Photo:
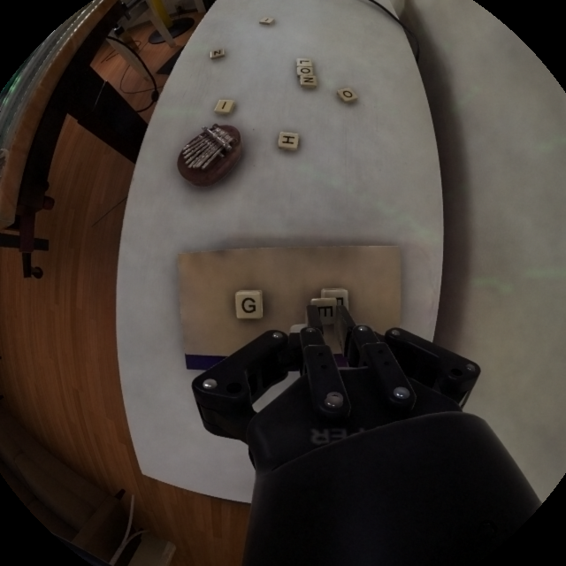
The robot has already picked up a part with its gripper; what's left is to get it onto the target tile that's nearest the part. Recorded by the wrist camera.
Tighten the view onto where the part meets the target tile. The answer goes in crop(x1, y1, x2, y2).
crop(290, 270, 390, 370)
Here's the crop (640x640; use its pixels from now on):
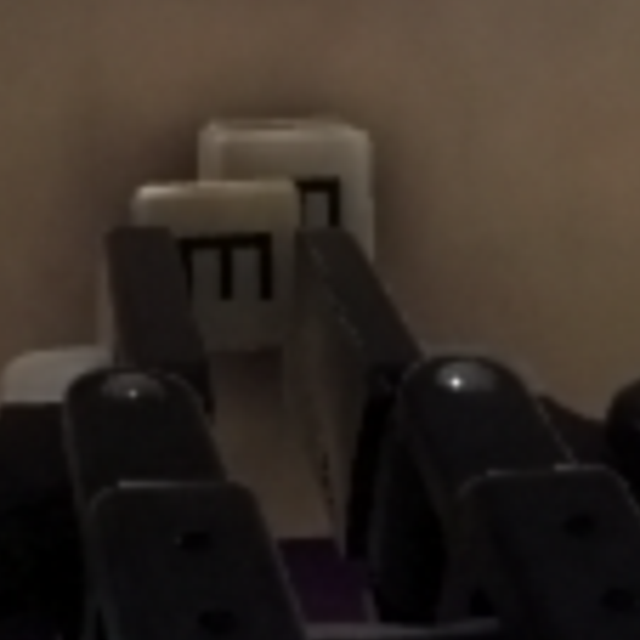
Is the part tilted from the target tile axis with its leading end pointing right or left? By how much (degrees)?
Unclear from this view: probably between 10° left and 23° right. I'd look again from closer, or from another side.
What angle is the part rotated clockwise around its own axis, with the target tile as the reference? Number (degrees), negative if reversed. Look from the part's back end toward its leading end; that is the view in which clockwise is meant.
-1
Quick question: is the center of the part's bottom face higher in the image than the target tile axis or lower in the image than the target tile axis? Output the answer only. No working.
Lower
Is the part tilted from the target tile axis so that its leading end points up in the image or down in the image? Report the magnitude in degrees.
Unclear from this view: probably between 6° up and 26° down. A closer look or another angle would help.
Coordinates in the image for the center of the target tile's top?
(295, 212)
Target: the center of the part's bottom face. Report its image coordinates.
(215, 263)
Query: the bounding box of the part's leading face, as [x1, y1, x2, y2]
[131, 178, 296, 347]
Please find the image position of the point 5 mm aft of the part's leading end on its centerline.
(221, 270)
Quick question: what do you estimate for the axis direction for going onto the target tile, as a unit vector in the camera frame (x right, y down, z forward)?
[0.02, -0.03, 1.00]
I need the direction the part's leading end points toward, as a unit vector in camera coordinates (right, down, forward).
[0.03, -0.04, 1.00]
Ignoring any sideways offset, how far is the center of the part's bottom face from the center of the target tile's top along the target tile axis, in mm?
Unclear when looking along the axis: roughly 0 to 17 mm. A side view would help.
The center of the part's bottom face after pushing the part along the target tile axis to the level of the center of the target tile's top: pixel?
(212, 260)
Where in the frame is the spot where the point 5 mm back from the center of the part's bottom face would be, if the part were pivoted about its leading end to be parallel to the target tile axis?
(221, 269)
